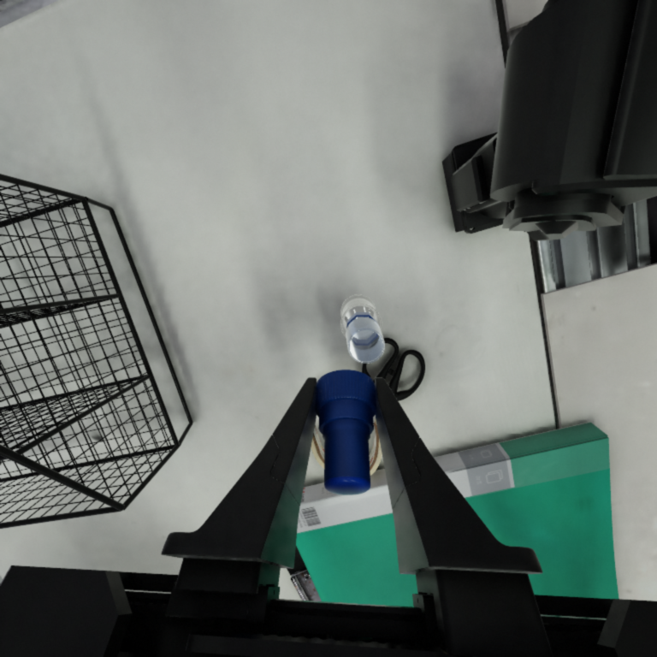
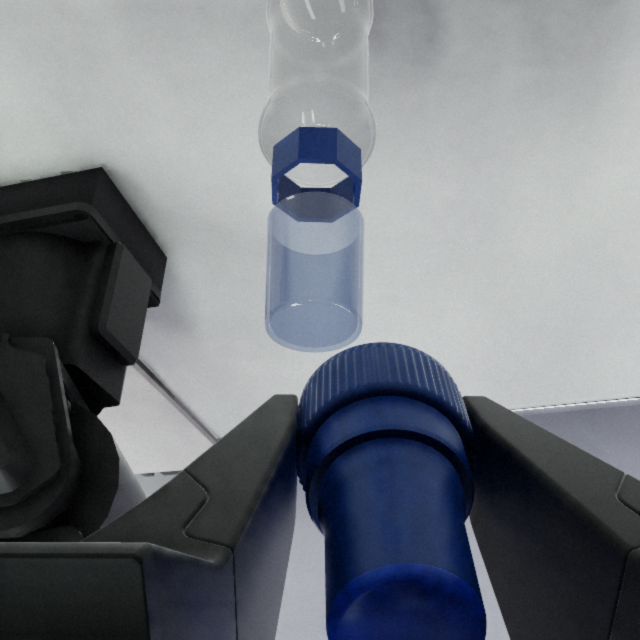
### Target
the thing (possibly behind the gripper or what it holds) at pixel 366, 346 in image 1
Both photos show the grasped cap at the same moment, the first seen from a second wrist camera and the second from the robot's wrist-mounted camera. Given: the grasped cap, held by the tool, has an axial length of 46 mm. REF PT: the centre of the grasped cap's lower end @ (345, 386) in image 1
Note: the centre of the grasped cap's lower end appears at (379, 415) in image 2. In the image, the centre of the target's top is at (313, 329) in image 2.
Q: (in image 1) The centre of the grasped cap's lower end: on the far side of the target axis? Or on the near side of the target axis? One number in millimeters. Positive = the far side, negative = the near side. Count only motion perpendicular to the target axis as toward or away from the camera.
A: 11
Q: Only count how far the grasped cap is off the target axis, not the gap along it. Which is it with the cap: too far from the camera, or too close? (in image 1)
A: Too far from the camera, 11 mm.
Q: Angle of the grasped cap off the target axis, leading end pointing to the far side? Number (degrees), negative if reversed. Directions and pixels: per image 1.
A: -33
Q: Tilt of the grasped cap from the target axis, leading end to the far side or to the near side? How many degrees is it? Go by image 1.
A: Near side, 33°
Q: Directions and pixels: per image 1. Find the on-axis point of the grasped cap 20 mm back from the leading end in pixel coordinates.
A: (346, 425)
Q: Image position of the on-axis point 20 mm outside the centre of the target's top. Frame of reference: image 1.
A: (369, 358)
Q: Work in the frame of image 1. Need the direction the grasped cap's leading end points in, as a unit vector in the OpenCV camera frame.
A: [0.02, -0.72, 0.69]
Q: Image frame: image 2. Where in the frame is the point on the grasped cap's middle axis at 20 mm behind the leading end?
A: (388, 489)
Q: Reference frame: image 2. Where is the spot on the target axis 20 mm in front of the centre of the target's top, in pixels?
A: (311, 418)
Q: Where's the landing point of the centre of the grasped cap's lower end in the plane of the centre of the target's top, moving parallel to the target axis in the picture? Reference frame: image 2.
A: (374, 295)
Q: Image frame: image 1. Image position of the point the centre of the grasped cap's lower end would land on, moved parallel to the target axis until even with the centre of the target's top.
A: (345, 367)
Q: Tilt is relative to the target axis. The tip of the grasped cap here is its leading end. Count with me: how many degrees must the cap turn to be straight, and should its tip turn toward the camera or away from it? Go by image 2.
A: 33 degrees, toward the camera.
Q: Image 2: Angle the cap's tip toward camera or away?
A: toward
